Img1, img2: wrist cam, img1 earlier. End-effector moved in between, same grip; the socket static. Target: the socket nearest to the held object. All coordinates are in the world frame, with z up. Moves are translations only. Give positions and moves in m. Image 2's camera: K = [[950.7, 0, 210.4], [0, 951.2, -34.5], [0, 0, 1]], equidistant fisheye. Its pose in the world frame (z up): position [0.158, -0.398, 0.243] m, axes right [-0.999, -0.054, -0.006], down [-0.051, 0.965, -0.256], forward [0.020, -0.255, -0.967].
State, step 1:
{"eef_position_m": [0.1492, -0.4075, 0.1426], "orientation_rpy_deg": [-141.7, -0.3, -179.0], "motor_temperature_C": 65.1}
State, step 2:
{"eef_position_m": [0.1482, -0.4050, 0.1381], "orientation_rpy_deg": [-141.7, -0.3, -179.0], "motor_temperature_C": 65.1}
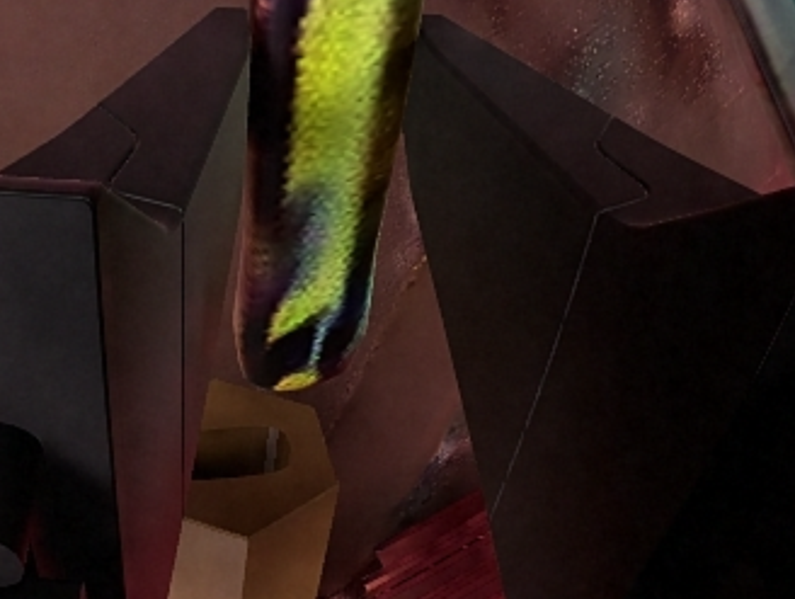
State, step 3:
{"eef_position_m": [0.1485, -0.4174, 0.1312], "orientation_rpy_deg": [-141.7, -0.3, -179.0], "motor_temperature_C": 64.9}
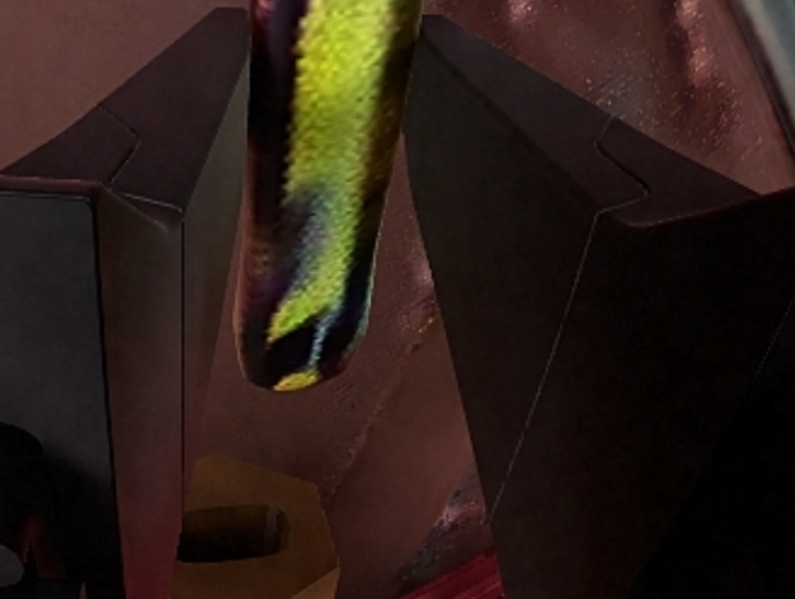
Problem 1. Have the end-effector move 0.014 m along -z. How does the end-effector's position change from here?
[0.0000, 0.0000, -0.0140]
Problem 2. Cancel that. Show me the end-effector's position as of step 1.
[0.1492, -0.4075, 0.1426]
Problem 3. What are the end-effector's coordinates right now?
[0.1485, -0.4174, 0.1312]
